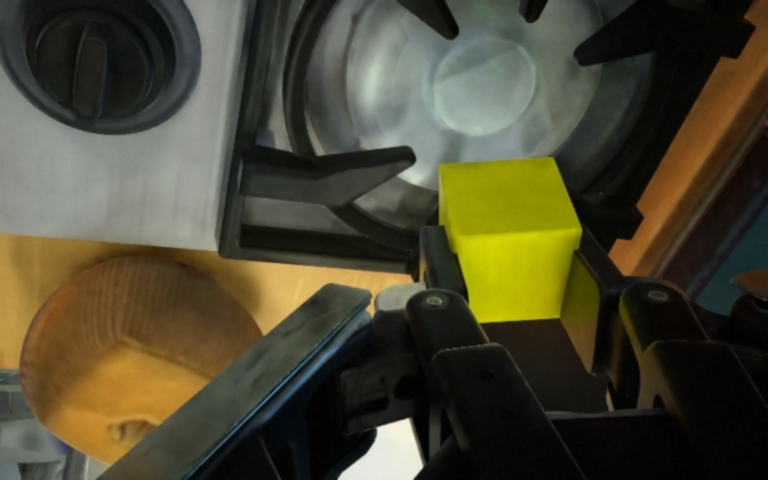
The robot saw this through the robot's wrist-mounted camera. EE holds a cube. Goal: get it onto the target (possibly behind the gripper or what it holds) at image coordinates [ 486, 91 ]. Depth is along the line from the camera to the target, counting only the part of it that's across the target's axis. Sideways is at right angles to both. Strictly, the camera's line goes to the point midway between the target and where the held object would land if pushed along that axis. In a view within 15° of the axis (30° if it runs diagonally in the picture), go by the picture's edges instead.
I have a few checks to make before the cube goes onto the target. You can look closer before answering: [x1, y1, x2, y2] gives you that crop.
[230, 0, 620, 390]
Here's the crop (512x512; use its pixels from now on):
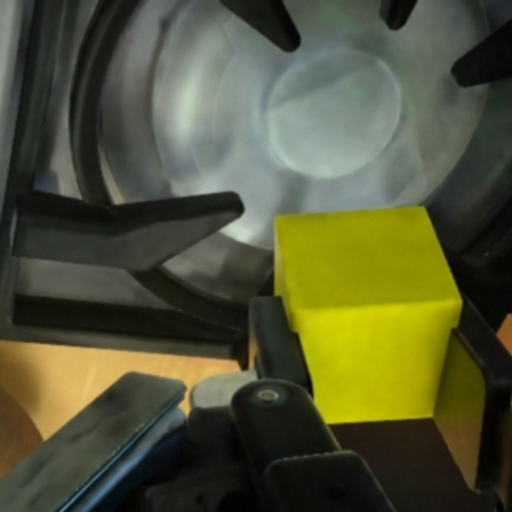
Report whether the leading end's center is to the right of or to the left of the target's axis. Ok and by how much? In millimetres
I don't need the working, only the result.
Left, 15.0 mm
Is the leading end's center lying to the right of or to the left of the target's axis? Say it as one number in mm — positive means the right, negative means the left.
-15.0
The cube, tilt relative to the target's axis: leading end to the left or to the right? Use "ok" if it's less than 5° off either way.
Right
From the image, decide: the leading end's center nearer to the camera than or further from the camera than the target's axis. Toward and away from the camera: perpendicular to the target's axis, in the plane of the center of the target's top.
Further
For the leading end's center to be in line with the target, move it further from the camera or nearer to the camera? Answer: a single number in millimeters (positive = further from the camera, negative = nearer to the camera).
-11.6
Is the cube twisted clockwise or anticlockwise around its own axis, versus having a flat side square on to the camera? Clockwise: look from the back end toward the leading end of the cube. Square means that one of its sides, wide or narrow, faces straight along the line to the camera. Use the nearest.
Clockwise
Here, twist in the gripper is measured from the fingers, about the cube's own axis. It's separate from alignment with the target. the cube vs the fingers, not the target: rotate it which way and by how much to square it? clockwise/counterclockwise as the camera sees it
clockwise, 2°
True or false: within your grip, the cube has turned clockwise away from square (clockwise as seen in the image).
False
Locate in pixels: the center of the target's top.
(337, 120)
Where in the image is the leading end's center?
(345, 268)
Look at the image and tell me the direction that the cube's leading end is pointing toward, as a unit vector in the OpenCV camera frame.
[-0.04, -0.66, 0.75]
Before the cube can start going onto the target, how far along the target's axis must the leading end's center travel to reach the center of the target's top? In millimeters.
30.6 mm
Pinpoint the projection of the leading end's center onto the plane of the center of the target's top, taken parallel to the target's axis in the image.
(303, 193)
